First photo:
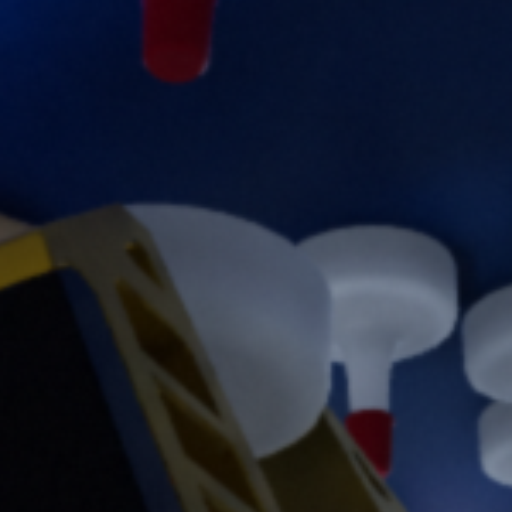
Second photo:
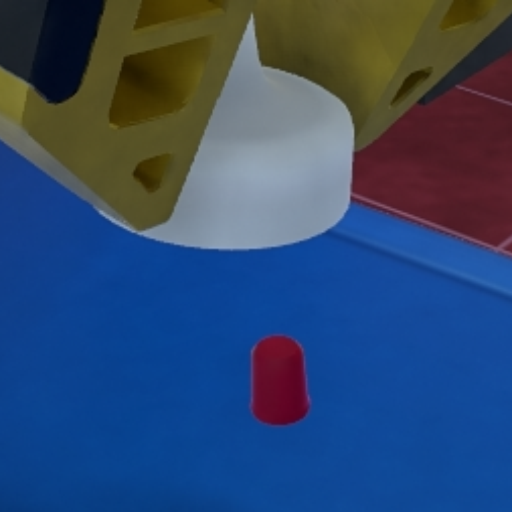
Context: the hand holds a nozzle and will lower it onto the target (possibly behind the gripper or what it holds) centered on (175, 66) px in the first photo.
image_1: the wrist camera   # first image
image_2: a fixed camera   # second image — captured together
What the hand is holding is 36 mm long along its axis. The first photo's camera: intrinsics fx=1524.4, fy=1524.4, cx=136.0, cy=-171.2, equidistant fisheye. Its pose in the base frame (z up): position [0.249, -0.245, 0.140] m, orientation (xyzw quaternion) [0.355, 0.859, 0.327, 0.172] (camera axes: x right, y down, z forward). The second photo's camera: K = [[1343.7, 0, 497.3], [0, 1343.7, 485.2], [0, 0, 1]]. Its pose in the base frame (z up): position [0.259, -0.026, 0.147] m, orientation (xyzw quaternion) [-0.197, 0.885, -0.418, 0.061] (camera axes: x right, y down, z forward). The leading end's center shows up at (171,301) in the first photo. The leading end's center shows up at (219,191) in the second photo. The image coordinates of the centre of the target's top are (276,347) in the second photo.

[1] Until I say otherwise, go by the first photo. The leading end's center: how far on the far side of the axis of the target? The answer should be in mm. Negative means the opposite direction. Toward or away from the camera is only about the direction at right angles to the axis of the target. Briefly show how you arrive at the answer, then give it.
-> The first photo: leading end at (171,301), target at (175,66)
The second photo: leading end at (219,191), target at (276,347)
Let g be the gap along the axis, d the offset away from the first photo's camera, and s the offset to the right in the first photo
s ≈ 1.1 mm
In the first photo it looks 23.6 mm out along the axis: 0.79 g + 0.61 d = 23.6
In the second photo it looks -5.9 mm across the axis (right is positive): -0.98 d + 0.18 s = -5.9
Solving: g = 25.1 mm, d = 6.2 mm
Final answer: 6.2

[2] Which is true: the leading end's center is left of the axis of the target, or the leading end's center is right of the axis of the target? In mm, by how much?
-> 1.1 mm right

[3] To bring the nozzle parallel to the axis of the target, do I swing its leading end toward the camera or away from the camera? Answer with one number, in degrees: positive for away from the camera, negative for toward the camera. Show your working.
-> Leading end at (171,301)
10 mm back along its center line: (161,385)
If it were straight, that would be at (166,390)
The difference has a component of 4.1 px toward the camera
At about 4.44 px/mm, that's 4.1 / 4.44 = 0.9 mm
Its back end leans asin(0.9 / 10) = 5° that way, so its leading end points away from the camera
Final answer: -5

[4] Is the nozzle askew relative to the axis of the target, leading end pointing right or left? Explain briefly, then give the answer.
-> Leading end at (171,301)
10 mm back along its center line: (161,385)
If it were straight, that would be at (166,390)
The difference has a component of 5.0 px left
At about 10.44 px/mm, that's 5.0 / 10.44 = 0.5 mm
Its back end leans asin(0.5 / 10) = 3° that way, so its leading end points right
Final answer: right
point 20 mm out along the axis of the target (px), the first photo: (165,225)
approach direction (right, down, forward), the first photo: [0.06, -0.68, 0.73]
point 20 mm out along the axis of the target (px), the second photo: (269,218)
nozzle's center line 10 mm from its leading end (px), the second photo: (220,113)
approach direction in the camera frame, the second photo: [-0.06, 0.76, 0.64]
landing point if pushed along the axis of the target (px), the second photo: (233,357)
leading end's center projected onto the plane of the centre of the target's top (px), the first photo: (183,101)

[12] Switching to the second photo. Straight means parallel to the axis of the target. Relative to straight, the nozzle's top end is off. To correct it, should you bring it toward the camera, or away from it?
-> toward

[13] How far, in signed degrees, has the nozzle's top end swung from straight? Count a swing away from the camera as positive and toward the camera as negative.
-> +4°

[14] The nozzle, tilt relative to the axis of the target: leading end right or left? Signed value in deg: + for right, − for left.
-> -5

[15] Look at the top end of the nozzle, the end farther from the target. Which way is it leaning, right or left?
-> Right
